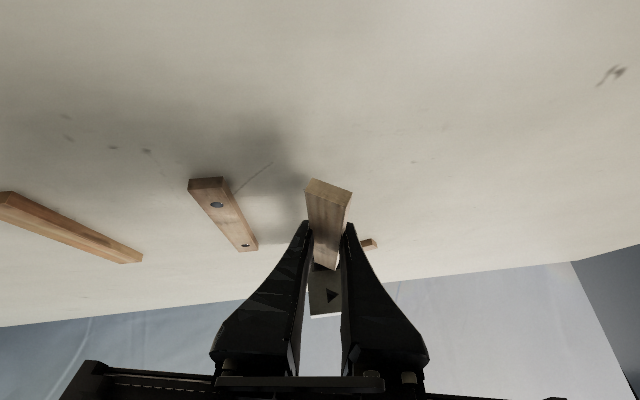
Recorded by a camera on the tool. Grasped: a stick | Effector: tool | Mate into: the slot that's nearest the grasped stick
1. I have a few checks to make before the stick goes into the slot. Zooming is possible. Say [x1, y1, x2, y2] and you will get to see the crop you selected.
[270, 190, 370, 290]
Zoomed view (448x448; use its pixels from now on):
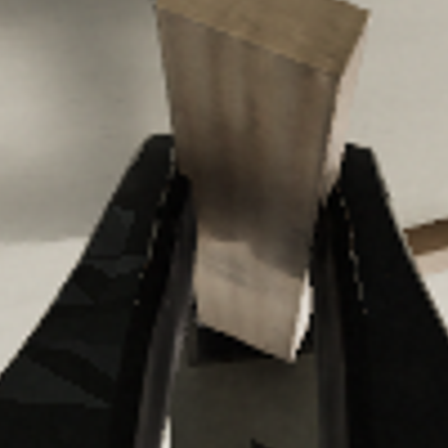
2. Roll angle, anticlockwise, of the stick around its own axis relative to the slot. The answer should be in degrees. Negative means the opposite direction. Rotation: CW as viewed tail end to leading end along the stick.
-31.0
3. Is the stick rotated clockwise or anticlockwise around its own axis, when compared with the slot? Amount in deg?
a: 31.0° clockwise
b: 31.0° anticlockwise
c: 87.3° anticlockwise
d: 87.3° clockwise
a
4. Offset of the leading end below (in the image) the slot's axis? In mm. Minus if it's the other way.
0.1
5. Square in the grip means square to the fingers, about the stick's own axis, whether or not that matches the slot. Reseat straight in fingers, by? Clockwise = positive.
-20.6°
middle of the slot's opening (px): (254, 323)
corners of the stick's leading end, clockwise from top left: (214, 284), (307, 324), (291, 363), (197, 321)
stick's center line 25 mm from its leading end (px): (253, 282)
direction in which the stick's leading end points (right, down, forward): [0.01, 0.47, 0.88]
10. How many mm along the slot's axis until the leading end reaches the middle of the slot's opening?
Unclear from nearly end-on: about 0 to 10 mm. A look from the side would settle it.
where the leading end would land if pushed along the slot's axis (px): (252, 324)
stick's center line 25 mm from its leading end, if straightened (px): (256, 282)
